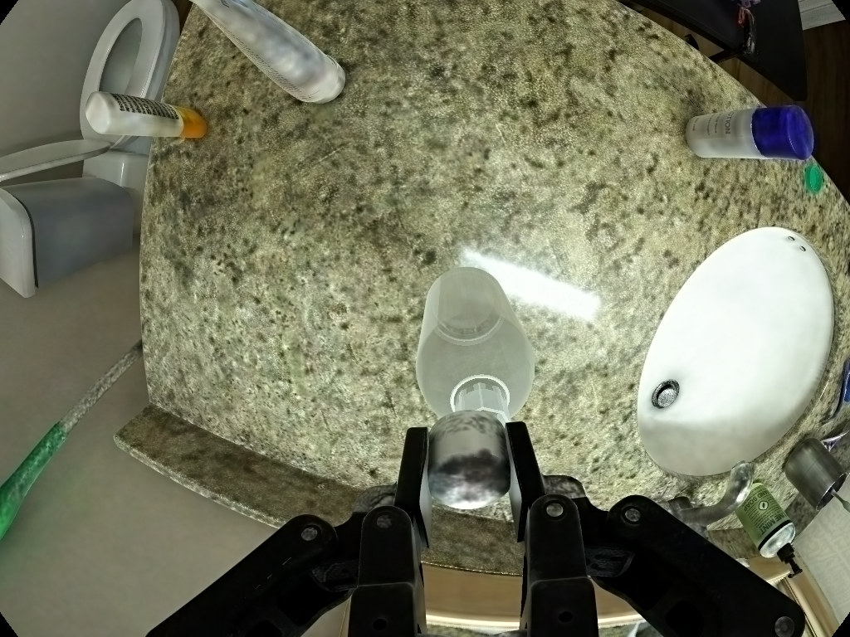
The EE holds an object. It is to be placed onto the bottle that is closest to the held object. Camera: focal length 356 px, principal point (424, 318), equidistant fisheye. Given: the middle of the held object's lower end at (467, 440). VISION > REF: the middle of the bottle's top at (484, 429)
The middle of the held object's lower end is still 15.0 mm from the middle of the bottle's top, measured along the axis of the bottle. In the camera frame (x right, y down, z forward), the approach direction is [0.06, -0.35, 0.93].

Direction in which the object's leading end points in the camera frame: [0.06, -0.37, 0.93]
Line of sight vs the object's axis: 41.6°
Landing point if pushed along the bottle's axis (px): (466, 416)
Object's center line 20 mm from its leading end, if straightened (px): (469, 480)

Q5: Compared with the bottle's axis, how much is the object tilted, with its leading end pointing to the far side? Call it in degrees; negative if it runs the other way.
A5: -1.3

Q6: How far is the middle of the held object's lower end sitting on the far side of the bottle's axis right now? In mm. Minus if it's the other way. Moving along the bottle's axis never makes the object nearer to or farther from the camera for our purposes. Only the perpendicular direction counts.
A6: -7.7

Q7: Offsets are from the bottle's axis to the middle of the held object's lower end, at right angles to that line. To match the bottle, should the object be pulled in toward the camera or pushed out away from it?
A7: Pushed out

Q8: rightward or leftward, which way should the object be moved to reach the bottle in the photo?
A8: rightward

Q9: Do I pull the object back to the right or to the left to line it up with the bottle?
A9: right
